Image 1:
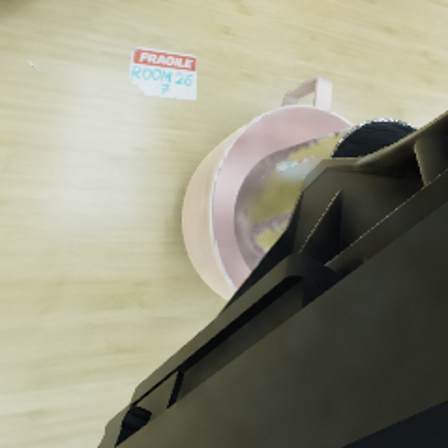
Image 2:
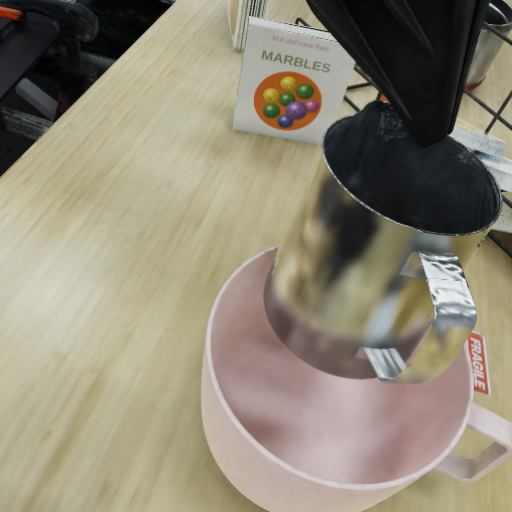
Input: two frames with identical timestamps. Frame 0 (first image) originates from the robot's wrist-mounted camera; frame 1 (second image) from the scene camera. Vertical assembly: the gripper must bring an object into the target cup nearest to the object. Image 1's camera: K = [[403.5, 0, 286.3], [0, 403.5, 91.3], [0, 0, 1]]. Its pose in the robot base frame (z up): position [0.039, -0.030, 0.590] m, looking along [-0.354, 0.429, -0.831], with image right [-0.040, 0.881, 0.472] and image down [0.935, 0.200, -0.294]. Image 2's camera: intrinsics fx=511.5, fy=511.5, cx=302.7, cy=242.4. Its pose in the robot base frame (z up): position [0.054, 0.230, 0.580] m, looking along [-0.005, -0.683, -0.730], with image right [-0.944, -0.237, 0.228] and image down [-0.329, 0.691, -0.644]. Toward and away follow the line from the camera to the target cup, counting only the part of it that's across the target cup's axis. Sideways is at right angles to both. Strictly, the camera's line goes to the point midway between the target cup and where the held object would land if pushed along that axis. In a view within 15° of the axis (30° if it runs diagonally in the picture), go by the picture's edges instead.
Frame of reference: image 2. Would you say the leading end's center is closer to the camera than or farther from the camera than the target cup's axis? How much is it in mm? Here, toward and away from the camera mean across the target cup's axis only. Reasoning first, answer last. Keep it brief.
Image 2: leading end at (342, 308), target cup at (344, 342)
Image 1: leading end at (298, 217), target cup at (315, 209)
Let g be the gap along the axis, d the offset away from image 2's camera, and s the offset to the right in image 2
s ≈ -8.5 mm
In image 2 it looks 12.9 mm out along the axis: 0.57 g + 0.82 d + 0.03 s = 12.9
In image 1 it looks -9.3 mm out along the axis: 0.53 g - 0.79 d + 0.31 s = -9.3
Solving: g = 5.6 mm, d = 12.2 mm
So: Farther, 12.2 mm
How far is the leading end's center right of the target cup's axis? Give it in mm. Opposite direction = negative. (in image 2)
-8.5
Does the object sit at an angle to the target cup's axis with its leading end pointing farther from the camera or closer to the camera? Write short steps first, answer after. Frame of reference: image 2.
Leading end at (342, 308)
50 mm back along its center line: (379, 234)
If it were straight, that would be at (377, 238)
The difference has a component of 5.1 px farther from the camera
At about 1.72 px/mm, that's 5.1 / 1.72 = 3.0 mm
Its back end leans asin(3.0 / 50) = 3° that way, so its leading end points closer to the camera
So: Closer
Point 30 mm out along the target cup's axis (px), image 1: (346, 206)
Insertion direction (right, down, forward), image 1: [-0.47, 0.29, 0.83]
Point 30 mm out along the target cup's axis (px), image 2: (365, 305)
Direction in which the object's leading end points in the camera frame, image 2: [-0.25, 0.68, 0.69]
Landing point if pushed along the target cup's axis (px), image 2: (338, 314)
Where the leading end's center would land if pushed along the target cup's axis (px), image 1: (293, 218)
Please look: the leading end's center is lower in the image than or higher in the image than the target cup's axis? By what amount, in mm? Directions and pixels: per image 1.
Lower, 3.7 mm
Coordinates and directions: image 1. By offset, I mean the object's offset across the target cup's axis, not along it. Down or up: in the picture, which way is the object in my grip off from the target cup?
down
